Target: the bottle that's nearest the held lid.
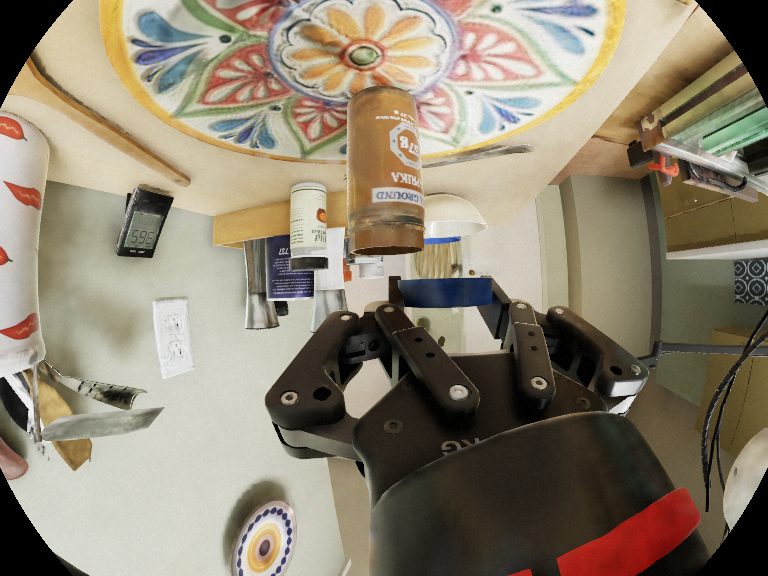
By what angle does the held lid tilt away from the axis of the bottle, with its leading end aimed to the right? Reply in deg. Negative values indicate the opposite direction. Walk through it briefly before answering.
Leading end at [445, 278]
10 mm back along its center line: [445, 297]
If it were straight, that would be at [445, 297]
The difference has a component of 0.2 px to the left
At about 1.85 px/mm, that's 0.2 / 1.85 = 0.1 mm
Its rear end leans asin(0.1 / 10) = 1° that way, so its leading end points to the right
So: 1

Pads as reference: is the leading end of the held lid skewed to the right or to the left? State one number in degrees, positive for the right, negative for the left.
-1

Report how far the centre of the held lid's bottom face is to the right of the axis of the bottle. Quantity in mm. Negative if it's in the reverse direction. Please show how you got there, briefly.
Leading end at [445, 278], bottle at [387, 251]
Gap along the axis ≈ 17.6 mm
Pushed straight on, it lands at [443, 246]
Its miss has a component of 56.2 px to the right
Scale that way ≈ 1.77 px/mm
Offset = 56.2 / 1.77 = 31.8 mm
So: 31.8
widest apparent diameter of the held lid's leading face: 94 px
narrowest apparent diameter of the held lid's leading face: 2 px
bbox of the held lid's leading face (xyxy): [397, 277, 492, 280]
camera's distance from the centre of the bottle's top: 17.3 cm
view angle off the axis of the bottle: 84 degrees
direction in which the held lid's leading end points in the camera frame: [-0.03, -1.00, -0.01]
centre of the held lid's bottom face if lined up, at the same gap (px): [388, 281]
